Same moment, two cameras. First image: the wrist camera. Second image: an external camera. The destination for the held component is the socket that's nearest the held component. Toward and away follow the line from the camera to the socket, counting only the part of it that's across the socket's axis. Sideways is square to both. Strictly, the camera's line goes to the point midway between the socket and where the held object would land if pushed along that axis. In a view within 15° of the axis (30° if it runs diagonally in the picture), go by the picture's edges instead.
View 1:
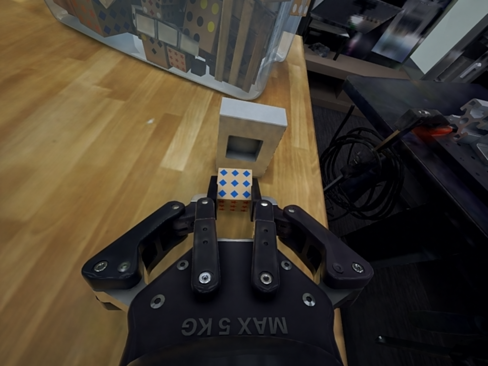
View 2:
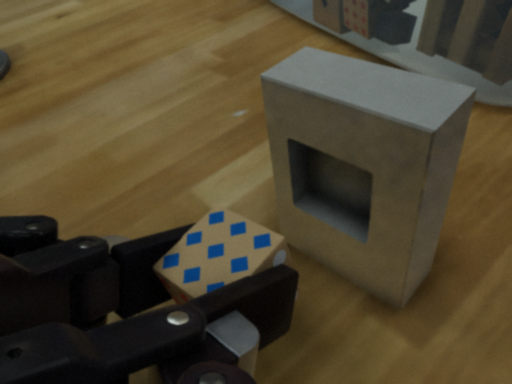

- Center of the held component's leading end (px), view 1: [234, 176]
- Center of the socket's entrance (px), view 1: [243, 149]
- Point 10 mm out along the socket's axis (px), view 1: [242, 157]
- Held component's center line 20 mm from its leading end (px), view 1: [233, 195]
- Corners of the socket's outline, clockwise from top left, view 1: [228, 134], [263, 140], [255, 162], [225, 157]
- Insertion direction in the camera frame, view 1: [0.03, -0.84, 0.53]
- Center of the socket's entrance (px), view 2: [327, 191]
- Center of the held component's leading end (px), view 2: [261, 247]
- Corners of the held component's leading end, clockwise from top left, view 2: [219, 201], [286, 236], [304, 293], [243, 256]
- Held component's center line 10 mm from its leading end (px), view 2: [241, 268]
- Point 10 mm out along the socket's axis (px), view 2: [309, 208]
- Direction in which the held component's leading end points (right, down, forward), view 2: [0.66, -0.62, 0.43]
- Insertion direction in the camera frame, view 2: [0.68, -0.56, 0.48]
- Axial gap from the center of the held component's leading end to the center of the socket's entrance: 29 mm
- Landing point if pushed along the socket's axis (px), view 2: [314, 199]
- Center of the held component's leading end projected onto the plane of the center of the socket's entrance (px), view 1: [236, 153]

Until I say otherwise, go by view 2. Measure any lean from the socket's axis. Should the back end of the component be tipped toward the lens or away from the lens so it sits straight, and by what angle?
Toward the lens, 3.6°

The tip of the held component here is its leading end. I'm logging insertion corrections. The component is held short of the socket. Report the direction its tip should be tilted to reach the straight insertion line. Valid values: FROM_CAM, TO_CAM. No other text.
FROM_CAM

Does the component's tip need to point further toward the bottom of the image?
Yes

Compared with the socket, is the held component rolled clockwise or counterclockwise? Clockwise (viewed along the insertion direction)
Counterclockwise

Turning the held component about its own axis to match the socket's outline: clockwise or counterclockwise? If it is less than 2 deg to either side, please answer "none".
Clockwise

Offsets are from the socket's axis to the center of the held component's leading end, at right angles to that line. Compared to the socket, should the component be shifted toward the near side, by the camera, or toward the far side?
Toward the near side, 9 mm.

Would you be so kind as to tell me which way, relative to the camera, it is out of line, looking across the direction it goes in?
Away from the camera
